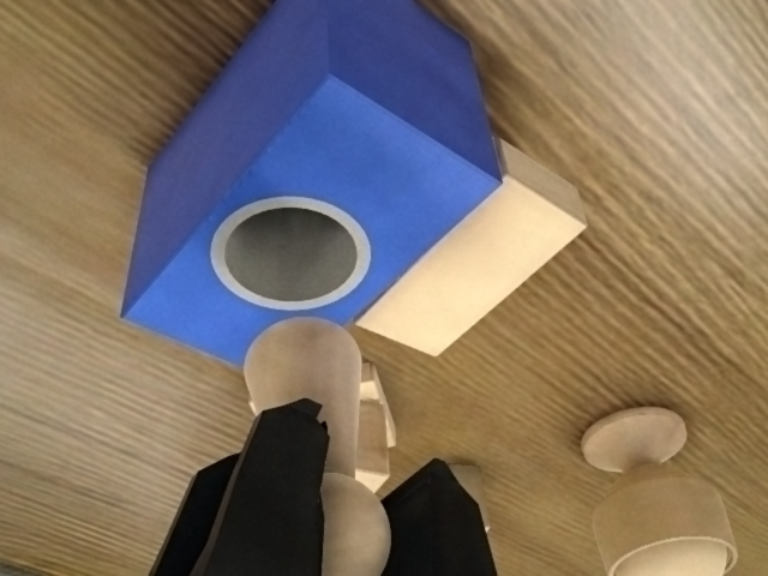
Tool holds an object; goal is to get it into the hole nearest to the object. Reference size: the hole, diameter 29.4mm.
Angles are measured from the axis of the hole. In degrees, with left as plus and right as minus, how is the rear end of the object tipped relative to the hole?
-4.1°
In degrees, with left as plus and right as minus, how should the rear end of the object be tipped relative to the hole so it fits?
+4.1°
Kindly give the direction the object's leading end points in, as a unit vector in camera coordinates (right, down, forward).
[-0.15, -0.47, 0.87]
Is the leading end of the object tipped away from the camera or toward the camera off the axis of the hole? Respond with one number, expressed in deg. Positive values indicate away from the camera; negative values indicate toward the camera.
18.5
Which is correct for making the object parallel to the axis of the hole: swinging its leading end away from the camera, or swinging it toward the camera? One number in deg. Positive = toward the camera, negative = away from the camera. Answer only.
18.5
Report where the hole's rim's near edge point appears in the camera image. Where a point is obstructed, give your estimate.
[291, 207]
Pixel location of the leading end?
[303, 365]
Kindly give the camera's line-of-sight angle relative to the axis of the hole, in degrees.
44.7 degrees
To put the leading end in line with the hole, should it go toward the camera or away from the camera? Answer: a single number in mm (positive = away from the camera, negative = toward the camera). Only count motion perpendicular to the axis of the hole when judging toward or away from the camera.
-5.8
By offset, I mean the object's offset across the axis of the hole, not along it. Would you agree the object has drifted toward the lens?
No
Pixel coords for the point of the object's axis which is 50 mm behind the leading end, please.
[326, 537]
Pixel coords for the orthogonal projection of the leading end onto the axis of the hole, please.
[290, 348]
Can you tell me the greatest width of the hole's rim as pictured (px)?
133 px
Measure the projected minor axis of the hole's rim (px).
94 px
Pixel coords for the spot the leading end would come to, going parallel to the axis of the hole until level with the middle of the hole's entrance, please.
[303, 275]
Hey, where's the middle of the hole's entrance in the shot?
[291, 257]
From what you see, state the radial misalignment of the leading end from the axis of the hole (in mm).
6.4 mm
